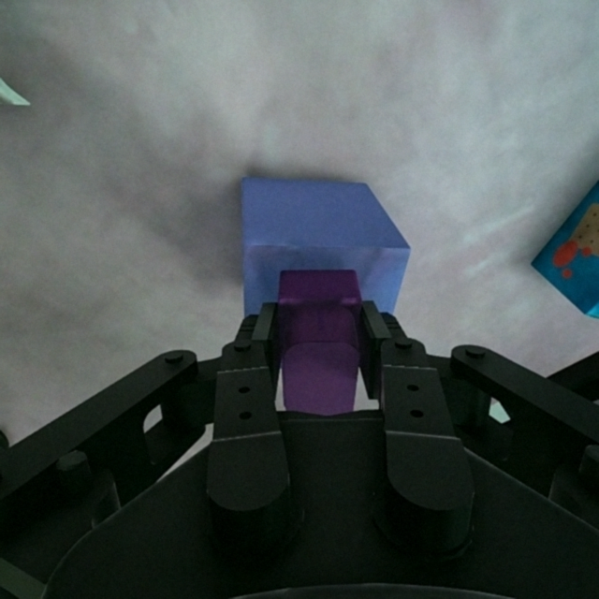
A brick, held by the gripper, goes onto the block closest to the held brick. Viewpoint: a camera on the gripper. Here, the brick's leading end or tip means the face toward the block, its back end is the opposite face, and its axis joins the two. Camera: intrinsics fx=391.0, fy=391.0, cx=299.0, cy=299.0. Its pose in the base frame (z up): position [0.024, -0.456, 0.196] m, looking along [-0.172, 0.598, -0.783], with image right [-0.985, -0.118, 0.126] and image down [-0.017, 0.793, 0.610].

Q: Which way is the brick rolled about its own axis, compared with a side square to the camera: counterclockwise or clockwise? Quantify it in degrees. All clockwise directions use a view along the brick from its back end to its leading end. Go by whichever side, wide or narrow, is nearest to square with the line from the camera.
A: Clockwise, 3°
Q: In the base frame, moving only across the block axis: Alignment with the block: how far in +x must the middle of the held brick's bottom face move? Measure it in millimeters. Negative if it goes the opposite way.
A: -2.4
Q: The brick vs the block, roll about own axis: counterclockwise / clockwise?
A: Counterclockwise
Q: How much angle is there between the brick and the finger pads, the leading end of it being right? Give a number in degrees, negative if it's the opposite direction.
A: 0
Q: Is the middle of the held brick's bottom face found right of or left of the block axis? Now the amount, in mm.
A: Left, 3.6 mm
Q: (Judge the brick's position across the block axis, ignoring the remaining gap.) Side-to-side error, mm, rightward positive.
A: -3.6 mm
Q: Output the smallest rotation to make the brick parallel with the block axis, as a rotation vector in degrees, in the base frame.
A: [1, -7, 0]
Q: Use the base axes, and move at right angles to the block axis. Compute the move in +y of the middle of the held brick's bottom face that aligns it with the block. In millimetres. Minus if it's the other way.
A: -4.2
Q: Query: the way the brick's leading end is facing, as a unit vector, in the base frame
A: [-0.13, -0.02, -0.99]
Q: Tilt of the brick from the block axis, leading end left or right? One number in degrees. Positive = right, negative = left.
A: 7
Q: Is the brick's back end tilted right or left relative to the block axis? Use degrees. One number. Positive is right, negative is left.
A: -7
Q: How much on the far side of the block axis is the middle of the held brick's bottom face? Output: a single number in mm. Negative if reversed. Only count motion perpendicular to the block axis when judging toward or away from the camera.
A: 3.2
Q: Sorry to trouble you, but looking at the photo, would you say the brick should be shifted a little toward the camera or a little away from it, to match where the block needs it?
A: toward
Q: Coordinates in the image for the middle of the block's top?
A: x=321, y=314
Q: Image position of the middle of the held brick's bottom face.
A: x=316, y=329
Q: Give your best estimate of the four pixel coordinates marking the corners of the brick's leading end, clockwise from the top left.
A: x=279, y=269, x=357, y=269, x=346, y=377, x=284, y=377
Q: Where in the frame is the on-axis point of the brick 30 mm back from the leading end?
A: x=319, y=383
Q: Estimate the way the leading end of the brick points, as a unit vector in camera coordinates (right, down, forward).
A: [0.00, -0.61, 0.79]
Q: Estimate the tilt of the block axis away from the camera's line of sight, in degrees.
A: 41°
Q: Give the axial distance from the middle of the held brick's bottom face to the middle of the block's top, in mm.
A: 5.5 mm
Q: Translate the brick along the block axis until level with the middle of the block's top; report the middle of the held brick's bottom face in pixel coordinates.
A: x=314, y=321
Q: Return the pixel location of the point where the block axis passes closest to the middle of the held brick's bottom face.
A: x=323, y=322
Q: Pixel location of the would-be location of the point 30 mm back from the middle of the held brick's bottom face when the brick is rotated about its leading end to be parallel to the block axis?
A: x=329, y=383
